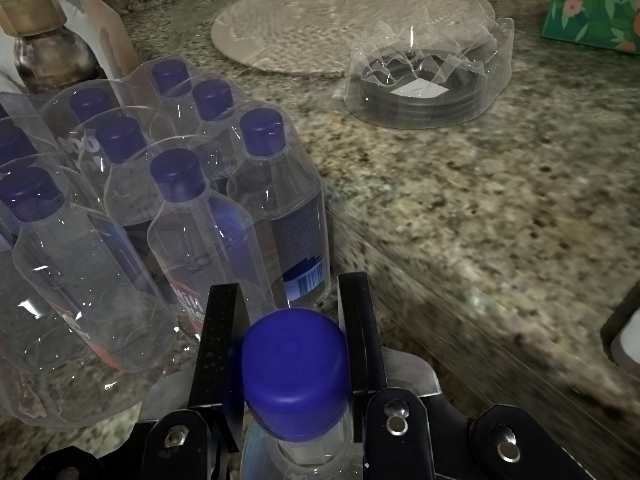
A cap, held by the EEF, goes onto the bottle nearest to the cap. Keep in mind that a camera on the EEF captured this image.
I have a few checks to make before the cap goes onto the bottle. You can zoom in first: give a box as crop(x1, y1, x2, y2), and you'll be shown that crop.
crop(210, 280, 410, 480)
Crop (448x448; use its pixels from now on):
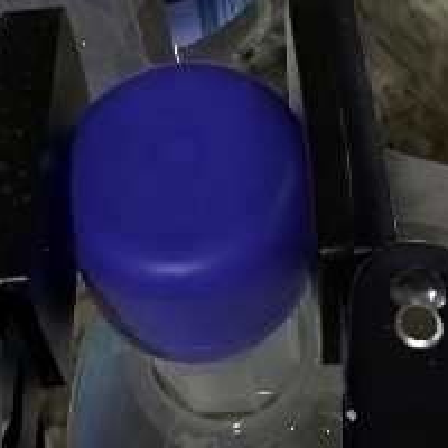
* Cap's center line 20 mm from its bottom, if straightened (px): (180, 165)
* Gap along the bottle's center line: 19.7 mm
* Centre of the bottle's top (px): (215, 290)
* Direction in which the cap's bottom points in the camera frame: [0.08, 0.73, 0.68]
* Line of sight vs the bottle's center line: 22 degrees
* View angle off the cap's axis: 28 degrees
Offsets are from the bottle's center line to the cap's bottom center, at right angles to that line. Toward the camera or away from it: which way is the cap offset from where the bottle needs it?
Toward
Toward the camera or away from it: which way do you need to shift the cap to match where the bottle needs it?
Away
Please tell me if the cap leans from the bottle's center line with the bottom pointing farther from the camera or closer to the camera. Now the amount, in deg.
Closer, 3 degrees
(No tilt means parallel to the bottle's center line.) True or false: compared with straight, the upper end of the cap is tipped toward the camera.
False
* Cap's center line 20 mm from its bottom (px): (179, 156)
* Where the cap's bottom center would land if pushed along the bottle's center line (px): (215, 301)
